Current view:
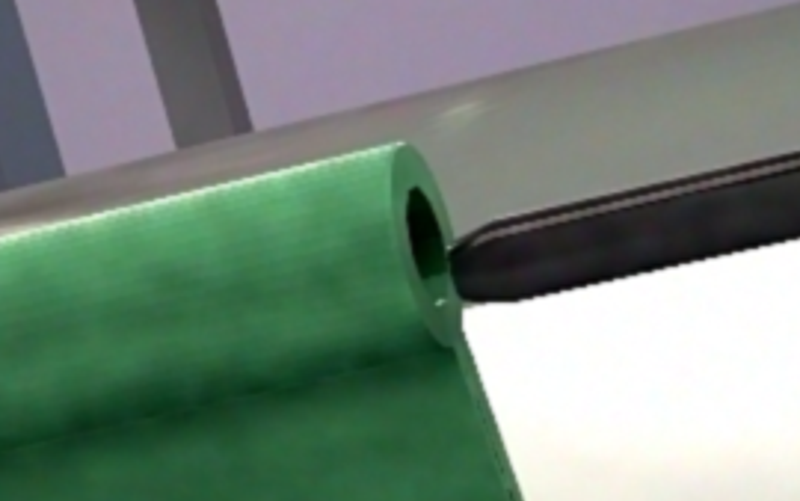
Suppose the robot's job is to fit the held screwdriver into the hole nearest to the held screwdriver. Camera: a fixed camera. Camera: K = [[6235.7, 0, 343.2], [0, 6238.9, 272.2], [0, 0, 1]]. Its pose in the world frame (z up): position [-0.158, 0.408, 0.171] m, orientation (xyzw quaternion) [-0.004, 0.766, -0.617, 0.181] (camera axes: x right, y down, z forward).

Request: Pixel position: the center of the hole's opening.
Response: [427, 245]

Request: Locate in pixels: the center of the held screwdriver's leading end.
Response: [458, 271]

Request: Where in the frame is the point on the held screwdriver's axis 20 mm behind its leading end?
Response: [658, 225]

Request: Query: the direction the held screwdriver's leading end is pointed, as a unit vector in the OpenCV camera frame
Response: [-0.93, 0.21, 0.29]

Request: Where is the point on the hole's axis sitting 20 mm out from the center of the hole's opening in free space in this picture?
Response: [626, 199]

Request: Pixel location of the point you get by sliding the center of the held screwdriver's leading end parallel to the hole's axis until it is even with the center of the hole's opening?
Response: [430, 277]

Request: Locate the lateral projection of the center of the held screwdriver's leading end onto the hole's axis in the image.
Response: [455, 239]

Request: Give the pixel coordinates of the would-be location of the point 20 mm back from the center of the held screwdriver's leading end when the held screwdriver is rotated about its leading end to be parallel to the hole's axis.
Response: [658, 224]

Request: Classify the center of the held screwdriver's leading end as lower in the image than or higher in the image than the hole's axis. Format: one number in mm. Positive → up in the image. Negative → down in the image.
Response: -3.0

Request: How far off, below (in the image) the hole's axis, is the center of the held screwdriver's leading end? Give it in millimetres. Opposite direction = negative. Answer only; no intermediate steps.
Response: +3.0

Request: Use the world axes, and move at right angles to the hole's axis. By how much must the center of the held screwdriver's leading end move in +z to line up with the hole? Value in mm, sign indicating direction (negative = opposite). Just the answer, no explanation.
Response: +2.7

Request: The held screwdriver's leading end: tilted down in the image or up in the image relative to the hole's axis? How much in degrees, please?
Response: 0°

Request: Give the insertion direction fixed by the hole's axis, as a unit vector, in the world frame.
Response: [1.00, 0.00, 0.00]

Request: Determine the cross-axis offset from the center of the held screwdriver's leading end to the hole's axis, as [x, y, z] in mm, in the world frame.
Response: [0.0, -2.0, 2.7]

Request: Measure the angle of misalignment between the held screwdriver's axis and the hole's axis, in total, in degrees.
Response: 0
